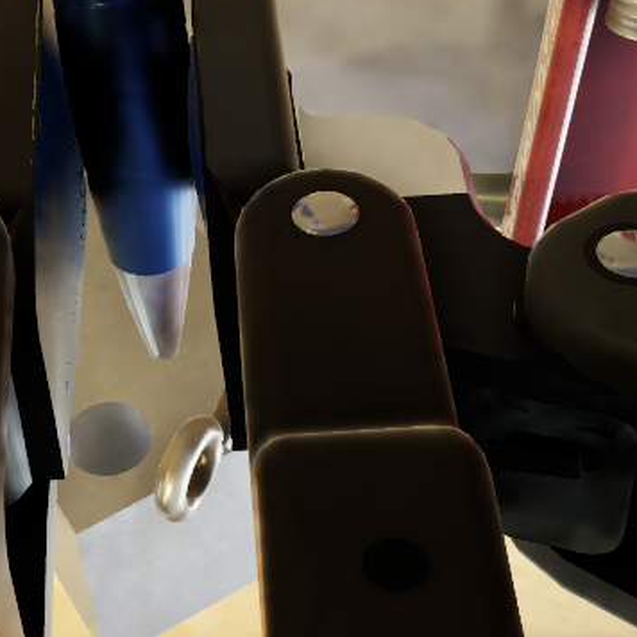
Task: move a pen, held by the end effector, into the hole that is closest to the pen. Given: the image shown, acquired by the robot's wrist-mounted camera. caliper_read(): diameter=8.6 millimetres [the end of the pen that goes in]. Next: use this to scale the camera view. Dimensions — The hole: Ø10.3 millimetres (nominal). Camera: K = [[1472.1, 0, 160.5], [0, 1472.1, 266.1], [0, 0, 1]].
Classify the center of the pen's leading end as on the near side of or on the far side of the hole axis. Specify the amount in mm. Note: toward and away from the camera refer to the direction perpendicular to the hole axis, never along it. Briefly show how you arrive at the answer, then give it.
Leading end at (164, 352), hole at (108, 438)
Gap along the axis ≈ 20.1 mm
Pushed straight in, it lands at (179, 459)
Its miss has a component of 32.9 px to the near side
Scale that way ≈ 7.27 px/mm
Offset = 32.9 / 7.27 = 4.5 mm
=> near side, 4.5 mm

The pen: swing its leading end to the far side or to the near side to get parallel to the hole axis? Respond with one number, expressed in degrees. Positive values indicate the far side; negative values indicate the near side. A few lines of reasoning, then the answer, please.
Leading end at (164, 352)
30 mm back along its center line: (134, 124)
If it were straight, that would be at (135, 146)
The difference has a component of 23.0 px to the far side
At about 7.84 px/mm, that's 23.0 / 7.84 = 2.9 mm
Its tail end leans asin(2.9 / 30) = 6° that way, so its leading end points to the near side
=> 6

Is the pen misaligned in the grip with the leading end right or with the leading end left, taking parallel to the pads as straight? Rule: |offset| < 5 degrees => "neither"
neither

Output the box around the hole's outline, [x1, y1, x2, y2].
[65, 401, 152, 476]

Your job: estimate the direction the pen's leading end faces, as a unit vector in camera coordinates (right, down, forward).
[0.09, 0.72, 0.69]

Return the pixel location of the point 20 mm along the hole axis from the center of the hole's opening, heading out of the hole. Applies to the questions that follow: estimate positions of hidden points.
(87, 331)

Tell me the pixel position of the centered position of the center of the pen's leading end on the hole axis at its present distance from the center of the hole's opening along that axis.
(87, 331)
